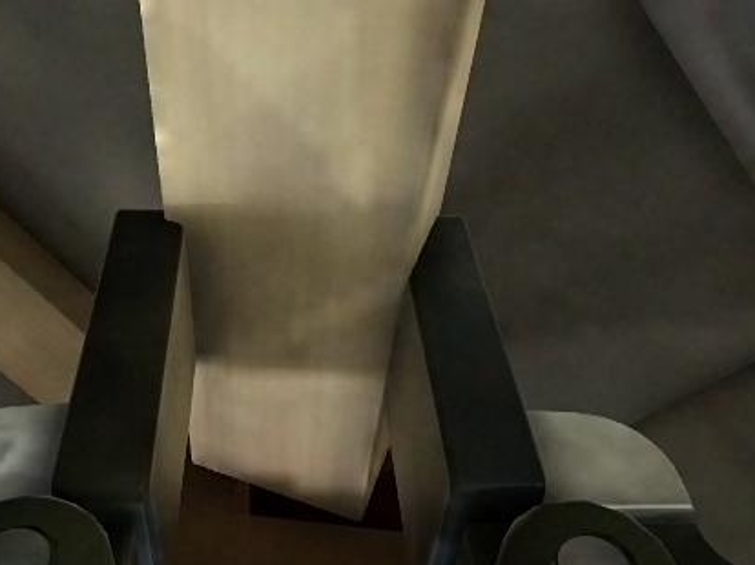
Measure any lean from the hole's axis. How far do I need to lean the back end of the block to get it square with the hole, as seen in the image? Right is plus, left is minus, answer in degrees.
-1.6°
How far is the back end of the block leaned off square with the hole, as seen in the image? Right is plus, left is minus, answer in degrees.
1.6°
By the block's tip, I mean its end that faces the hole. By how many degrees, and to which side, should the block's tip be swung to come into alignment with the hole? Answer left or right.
1.6 degrees, right
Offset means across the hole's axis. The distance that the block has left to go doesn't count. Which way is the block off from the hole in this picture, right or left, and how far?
Left, 5.4 mm
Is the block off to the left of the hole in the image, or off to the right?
It's off to the left.
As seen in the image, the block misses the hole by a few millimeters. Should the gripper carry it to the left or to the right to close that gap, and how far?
To the right, 5.4 mm
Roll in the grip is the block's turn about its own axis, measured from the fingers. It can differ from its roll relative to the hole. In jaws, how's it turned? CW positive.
+22.2°
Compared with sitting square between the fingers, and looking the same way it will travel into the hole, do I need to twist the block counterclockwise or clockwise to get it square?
counterclockwise
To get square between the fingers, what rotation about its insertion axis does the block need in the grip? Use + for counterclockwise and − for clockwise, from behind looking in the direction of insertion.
22.2°
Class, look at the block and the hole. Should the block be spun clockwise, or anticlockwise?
anticlockwise
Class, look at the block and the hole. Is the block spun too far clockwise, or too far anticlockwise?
clockwise
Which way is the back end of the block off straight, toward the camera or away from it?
Toward the camera, by 13.9°.
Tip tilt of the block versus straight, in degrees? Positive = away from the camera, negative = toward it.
+13.9°
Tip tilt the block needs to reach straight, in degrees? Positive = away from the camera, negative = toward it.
-13.9°
